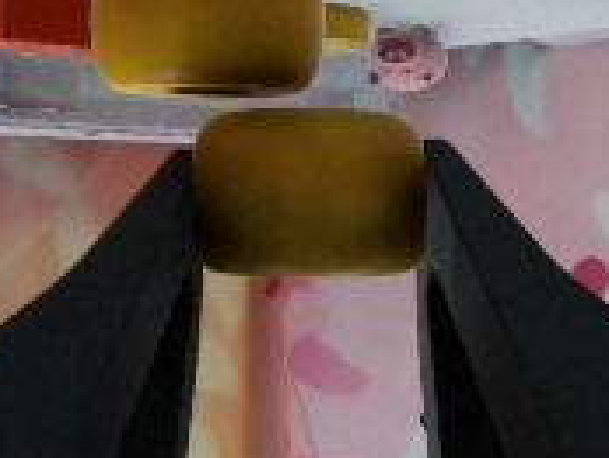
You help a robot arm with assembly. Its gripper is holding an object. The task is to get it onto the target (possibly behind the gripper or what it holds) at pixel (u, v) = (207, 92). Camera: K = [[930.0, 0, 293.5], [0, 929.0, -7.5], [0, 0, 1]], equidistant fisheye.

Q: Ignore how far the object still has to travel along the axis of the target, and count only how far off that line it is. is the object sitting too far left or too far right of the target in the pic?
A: too far right
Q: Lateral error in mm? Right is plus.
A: 12.4 mm
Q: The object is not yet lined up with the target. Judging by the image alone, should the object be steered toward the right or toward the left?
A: Toward the left
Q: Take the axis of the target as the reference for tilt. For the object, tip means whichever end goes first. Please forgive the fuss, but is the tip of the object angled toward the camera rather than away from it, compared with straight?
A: No
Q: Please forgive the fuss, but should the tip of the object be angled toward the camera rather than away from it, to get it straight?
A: Yes
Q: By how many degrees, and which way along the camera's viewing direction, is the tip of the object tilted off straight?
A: 4° away from the camera
